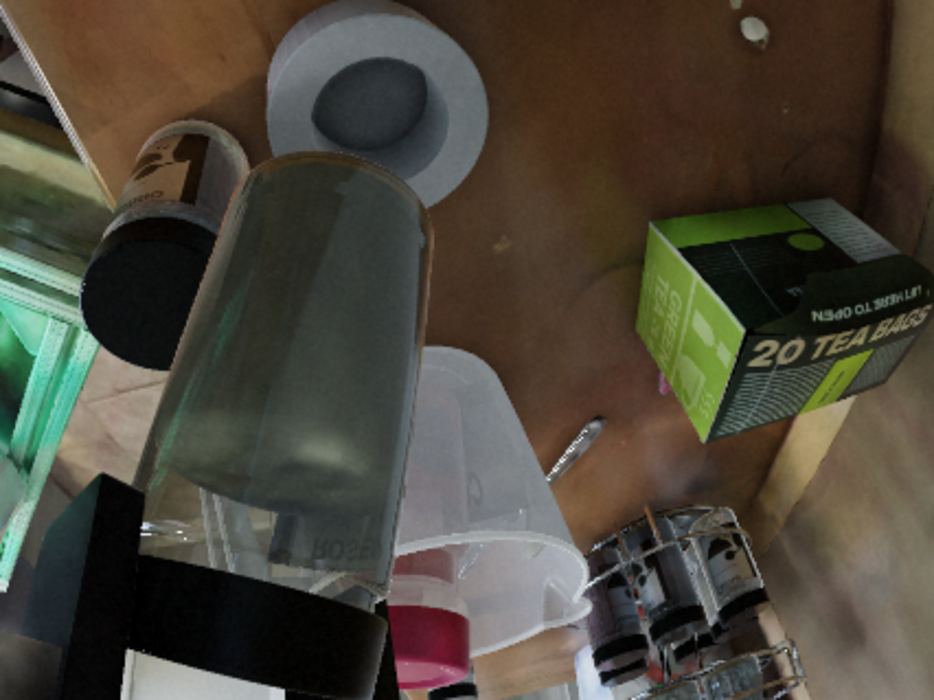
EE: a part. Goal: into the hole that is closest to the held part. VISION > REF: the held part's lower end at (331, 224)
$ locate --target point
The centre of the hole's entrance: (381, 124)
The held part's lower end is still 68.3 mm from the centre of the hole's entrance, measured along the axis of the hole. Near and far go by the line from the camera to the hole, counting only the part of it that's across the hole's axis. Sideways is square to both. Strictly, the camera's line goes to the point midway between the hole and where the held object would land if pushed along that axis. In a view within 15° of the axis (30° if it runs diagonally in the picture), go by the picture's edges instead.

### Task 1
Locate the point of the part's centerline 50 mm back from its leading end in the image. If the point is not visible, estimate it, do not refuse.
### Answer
(282, 439)
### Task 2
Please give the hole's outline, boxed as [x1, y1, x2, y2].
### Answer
[310, 57, 448, 185]
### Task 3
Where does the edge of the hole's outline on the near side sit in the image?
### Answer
(360, 60)
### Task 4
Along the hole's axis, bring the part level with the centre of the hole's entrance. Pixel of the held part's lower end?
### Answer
(311, 116)
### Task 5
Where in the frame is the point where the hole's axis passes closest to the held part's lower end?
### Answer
(430, 234)
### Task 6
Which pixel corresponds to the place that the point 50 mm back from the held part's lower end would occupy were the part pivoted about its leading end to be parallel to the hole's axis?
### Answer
(358, 395)
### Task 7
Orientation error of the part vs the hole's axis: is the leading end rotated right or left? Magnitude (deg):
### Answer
Right, 18°
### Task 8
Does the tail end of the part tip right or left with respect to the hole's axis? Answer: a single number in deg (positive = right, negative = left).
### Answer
-18
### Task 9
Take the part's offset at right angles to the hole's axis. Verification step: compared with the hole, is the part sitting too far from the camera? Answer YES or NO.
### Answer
NO
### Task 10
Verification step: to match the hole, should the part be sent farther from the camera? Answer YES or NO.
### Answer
YES
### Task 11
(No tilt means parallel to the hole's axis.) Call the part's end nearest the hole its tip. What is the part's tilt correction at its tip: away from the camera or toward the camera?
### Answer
The tip needs 12° away from the camera.
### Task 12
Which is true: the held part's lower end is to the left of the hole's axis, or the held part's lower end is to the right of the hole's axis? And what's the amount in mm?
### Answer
Left, 20 mm
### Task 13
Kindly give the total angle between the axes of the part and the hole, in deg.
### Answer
21°
